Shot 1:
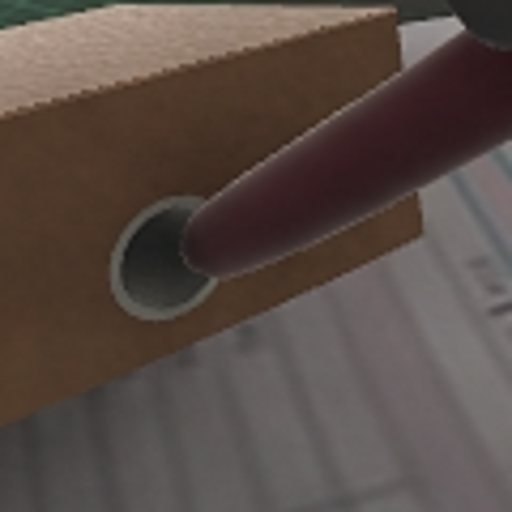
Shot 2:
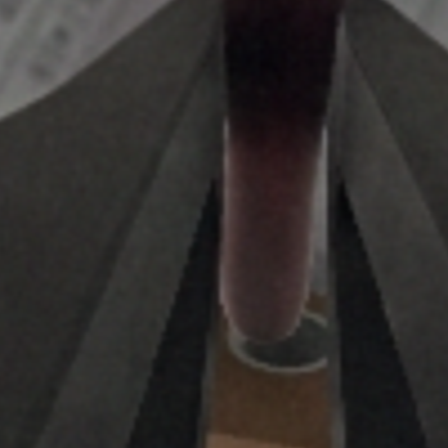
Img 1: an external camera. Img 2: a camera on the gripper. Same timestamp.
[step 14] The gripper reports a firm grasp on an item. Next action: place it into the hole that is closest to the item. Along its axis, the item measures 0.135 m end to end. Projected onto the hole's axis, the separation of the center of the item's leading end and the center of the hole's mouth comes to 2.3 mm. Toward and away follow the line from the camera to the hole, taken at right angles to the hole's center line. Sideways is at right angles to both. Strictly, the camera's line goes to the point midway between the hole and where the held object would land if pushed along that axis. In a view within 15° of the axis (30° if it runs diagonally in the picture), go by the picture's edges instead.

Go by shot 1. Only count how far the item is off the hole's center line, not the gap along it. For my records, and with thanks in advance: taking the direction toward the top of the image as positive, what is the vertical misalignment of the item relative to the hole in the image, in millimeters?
+2 mm
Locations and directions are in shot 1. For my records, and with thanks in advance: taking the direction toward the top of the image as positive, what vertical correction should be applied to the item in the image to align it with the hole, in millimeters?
-2 mm
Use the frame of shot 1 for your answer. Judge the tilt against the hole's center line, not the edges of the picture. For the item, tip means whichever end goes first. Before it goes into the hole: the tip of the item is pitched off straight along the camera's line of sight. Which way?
Away from the lens
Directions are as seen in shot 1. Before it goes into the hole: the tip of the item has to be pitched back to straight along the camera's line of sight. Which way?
Toward the lens
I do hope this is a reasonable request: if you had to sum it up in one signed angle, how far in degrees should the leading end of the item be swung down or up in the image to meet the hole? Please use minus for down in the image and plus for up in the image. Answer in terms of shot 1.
+19°
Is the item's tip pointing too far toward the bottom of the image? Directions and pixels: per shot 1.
Yes
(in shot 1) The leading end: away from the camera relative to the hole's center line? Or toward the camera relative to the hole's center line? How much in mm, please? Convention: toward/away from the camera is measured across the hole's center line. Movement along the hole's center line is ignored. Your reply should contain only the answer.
Away, 2 mm
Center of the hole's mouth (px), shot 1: (172,258)
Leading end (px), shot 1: (210,247)
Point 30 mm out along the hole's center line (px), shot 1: (439,334)
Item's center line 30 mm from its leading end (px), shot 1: (400,135)
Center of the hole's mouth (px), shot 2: (285,339)
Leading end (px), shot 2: (262,324)
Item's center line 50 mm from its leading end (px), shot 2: (276,97)
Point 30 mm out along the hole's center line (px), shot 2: (296,114)
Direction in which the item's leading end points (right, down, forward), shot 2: [0.00, 0.44, 0.90]
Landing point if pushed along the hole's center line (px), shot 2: (262,339)
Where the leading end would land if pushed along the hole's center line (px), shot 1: (194,242)
